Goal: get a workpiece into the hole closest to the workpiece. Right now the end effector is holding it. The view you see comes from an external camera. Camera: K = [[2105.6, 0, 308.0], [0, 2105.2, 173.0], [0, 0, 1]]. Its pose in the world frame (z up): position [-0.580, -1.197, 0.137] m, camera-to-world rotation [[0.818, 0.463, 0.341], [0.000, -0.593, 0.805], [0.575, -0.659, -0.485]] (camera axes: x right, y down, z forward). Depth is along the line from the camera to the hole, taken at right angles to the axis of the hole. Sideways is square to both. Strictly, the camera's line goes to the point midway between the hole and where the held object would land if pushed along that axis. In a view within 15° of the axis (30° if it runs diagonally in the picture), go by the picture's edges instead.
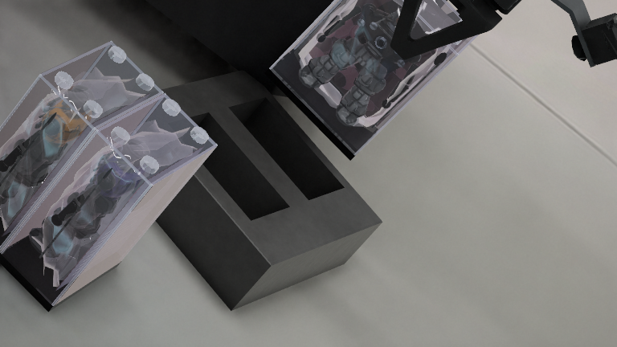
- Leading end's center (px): (319, 106)
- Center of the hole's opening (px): (286, 147)
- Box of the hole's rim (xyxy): [228, 97, 344, 200]
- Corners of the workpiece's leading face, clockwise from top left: (264, 73), (289, 52), (373, 137), (350, 160)
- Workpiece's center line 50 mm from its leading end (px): (364, 60)
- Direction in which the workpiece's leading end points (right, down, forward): [-0.61, 0.60, 0.51]
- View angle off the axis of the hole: 61.1°
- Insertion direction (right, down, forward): [-0.58, 0.66, 0.48]
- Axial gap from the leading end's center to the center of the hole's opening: 30.3 mm
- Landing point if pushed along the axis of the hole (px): (294, 135)
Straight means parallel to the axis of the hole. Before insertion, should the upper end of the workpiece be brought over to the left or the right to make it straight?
left
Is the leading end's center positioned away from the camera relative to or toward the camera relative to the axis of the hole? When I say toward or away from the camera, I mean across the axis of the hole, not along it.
Away
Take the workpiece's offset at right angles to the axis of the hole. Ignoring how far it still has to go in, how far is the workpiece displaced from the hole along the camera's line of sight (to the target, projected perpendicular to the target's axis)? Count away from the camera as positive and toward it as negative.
+21.4 mm
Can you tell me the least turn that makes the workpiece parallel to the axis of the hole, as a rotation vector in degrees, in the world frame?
[-3, -3, 0]
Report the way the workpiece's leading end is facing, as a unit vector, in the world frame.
[-0.05, 0.06, -1.00]
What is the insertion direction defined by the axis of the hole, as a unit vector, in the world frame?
[0.00, 0.00, -1.00]
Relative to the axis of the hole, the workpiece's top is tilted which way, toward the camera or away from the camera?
Toward
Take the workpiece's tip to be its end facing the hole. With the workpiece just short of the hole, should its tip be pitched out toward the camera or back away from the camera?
Out toward the camera
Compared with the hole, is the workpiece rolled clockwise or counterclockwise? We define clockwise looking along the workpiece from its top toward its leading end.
Counterclockwise
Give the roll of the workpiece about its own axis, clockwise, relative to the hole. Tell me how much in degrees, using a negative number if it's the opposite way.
-13.5
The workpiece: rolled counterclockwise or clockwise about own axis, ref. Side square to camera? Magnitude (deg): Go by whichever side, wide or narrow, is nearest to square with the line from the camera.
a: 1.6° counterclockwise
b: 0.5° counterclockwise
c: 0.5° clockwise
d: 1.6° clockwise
d
